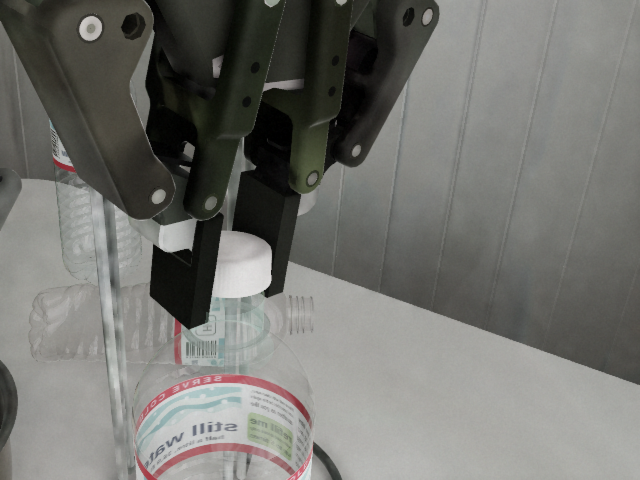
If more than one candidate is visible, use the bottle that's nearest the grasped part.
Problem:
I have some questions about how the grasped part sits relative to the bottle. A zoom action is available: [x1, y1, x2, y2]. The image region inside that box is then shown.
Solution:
[130, 240, 300, 410]
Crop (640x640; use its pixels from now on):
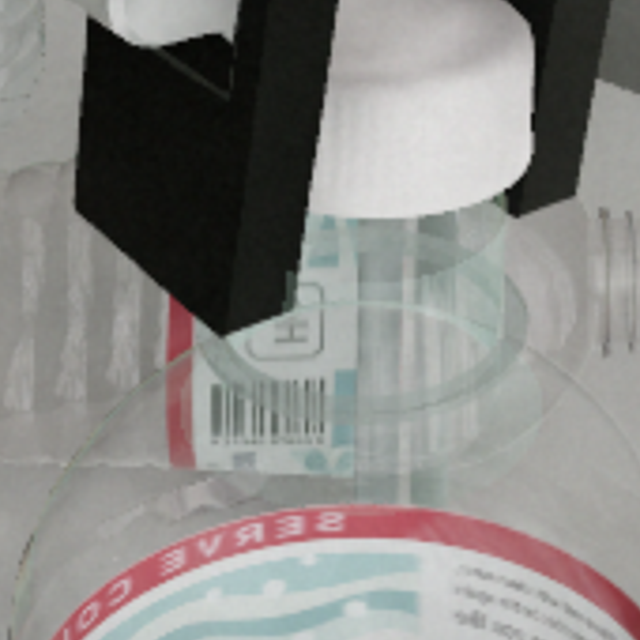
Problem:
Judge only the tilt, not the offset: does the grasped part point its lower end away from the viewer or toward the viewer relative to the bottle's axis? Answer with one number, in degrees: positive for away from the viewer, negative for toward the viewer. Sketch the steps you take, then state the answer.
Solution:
Lower end at (368, 143)
10 mm back along its center line: (372, 35)
If it were straight, that would be at (370, 39)
The difference has a component of 5.2 px away from the viewer
At about 5.8 px/mm, that's 5.2 / 5.8 = 0.9 mm
Its top leans asin(0.9 / 10) = 5° that way, so its lower end points toward the viewer
Final answer: -5
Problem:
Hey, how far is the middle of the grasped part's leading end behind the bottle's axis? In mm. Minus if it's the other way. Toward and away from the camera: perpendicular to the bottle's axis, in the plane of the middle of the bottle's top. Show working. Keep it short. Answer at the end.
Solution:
Lower end at (368, 143), bottle at (363, 313)
Gap along the axis ≈ 14.5 mm
Pushed straight on, it lands at (365, 286)
Its miss has a component of 26.8 px away from the viewer
Scale that way ≈ 6.53 px/mm
Offset = 26.8 / 6.53 = 4.1 mm
Final answer: 4.1
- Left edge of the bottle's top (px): (195, 312)
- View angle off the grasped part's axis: 64 degrees
